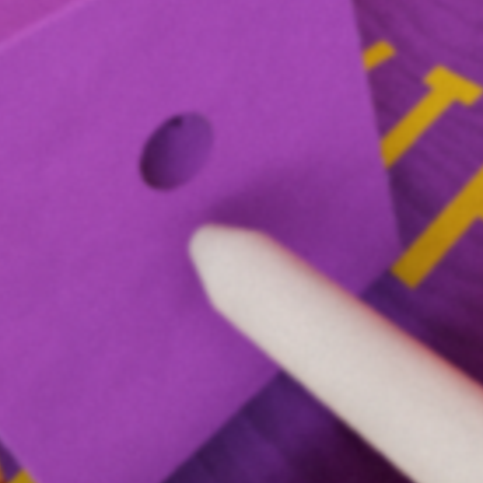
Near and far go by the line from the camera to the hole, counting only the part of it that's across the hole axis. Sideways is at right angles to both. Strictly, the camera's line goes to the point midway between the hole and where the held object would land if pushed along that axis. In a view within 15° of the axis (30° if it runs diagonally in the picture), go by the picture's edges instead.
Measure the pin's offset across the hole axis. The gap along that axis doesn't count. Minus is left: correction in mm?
4.5 mm

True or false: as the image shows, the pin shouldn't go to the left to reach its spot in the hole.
True

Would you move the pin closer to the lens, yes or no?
Yes

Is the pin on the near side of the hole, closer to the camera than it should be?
No

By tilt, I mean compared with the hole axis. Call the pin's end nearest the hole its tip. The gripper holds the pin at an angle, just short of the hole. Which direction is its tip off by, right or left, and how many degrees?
Left, 6.8 degrees

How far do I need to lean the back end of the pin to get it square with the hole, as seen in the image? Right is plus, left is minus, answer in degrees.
-6.8°

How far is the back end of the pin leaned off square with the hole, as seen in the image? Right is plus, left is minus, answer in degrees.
6.8°
